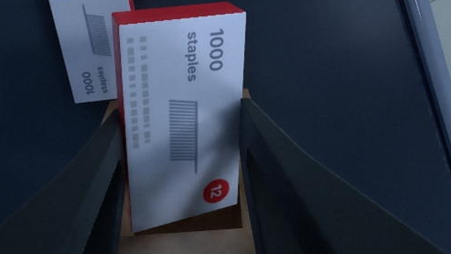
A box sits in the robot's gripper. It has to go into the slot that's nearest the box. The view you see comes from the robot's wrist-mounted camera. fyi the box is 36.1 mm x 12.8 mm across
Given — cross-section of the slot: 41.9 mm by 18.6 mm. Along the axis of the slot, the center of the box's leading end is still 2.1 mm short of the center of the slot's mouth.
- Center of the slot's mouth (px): (181, 208)
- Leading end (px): (180, 204)
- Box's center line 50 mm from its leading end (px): (179, 68)
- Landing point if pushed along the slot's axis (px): (181, 208)
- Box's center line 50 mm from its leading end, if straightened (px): (161, 71)
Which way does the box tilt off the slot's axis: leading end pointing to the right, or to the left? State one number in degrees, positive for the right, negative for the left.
-6
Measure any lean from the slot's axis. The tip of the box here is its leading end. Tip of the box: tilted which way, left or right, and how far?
6° to the left
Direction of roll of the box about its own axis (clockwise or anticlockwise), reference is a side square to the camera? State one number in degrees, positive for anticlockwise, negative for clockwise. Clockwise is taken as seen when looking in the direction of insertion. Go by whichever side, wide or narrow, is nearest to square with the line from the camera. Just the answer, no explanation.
18
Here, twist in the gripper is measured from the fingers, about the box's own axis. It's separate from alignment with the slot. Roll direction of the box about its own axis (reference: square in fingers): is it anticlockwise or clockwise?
Anticlockwise
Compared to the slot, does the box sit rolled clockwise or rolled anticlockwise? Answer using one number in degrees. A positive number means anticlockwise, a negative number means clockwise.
20
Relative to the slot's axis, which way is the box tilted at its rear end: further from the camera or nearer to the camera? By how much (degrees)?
Further, 1°
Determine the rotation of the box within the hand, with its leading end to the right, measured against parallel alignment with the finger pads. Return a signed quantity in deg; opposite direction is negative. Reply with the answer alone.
-1
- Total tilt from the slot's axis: 6°
